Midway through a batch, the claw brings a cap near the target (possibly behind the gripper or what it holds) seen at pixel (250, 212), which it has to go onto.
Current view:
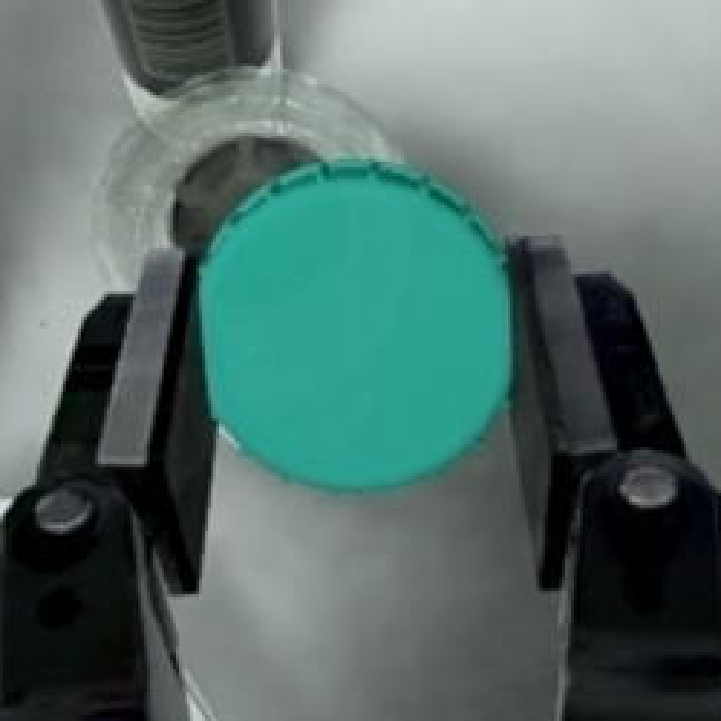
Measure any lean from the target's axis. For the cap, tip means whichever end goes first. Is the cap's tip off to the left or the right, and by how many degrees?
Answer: The right, 5°
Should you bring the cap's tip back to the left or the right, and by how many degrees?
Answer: The left, 5°
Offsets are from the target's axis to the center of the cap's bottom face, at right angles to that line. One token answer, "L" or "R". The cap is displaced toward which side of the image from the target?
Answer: R
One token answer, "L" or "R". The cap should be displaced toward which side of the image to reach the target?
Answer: L
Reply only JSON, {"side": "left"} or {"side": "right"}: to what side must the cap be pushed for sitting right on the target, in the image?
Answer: {"side": "left"}
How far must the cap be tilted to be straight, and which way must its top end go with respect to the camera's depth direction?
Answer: 28 degrees, top end away from the camera
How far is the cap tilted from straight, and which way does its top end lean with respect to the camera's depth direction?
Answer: 28 degrees, top end toward the camera
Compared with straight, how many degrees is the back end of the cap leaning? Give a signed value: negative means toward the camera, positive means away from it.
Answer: -28°
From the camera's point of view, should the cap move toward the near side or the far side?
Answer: Toward the far side.
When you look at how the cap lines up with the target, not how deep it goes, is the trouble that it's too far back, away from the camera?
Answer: No
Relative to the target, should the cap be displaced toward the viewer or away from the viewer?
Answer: Away from the viewer
